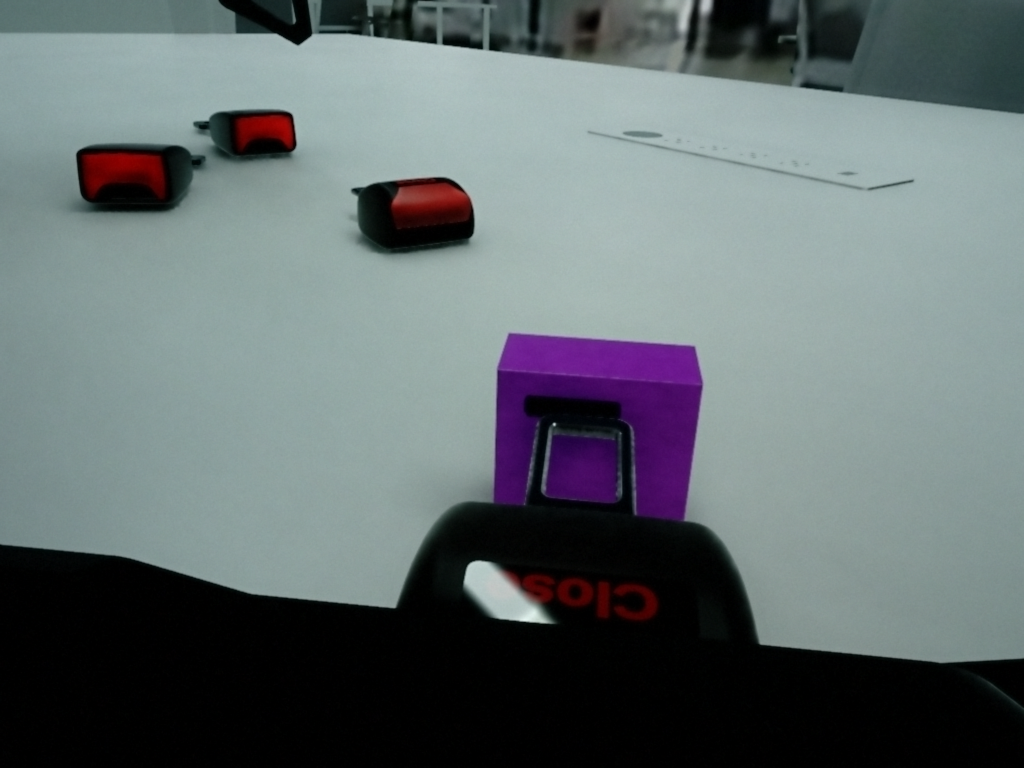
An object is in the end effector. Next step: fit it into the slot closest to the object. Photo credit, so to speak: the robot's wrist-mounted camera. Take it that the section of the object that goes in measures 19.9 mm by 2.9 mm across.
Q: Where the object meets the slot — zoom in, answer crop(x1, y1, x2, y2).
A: crop(350, 210, 820, 680)
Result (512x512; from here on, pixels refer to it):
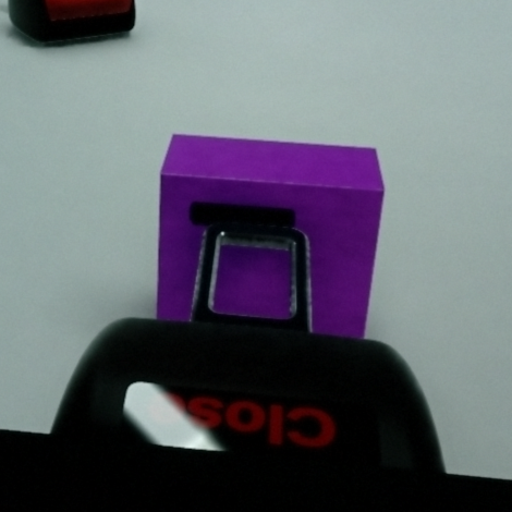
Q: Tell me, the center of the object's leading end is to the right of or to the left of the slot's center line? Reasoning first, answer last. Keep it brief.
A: Leading end at (256, 228), slot at (242, 217)
Gap along the axis ≈ 18.2 mm
Pushed straight in, it lands at (259, 189)
Its miss has a component of 14.9 px right
Scale that way ≈ 4.74 px/mm
Offset = 14.9 / 4.74 = 3.1 mm
So: Right
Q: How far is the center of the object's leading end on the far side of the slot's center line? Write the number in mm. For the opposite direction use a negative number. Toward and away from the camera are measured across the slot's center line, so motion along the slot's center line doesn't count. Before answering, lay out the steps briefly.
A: Leading end at (256, 228), slot at (242, 217)
Gap along the axis ≈ 18.2 mm
Pushed straight in, it lands at (259, 189)
Its miss has a component of 29.2 px to the near side
Scale that way ≈ 4.27 px/mm
Offset = 29.2 / 4.27 = 6.8 mm
So: -6.8
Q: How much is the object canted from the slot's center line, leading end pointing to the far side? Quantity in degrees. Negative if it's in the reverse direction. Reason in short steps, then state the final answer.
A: If it were straight, the object would be seen about 27° from end-on
It's seen about 33° from end-on
Its tail end leans 33 - 27 = 6° to the far side, so its leading end points to the near side
So: -6
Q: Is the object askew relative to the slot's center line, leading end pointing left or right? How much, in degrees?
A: 1 deg left
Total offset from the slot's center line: 7.5 mm
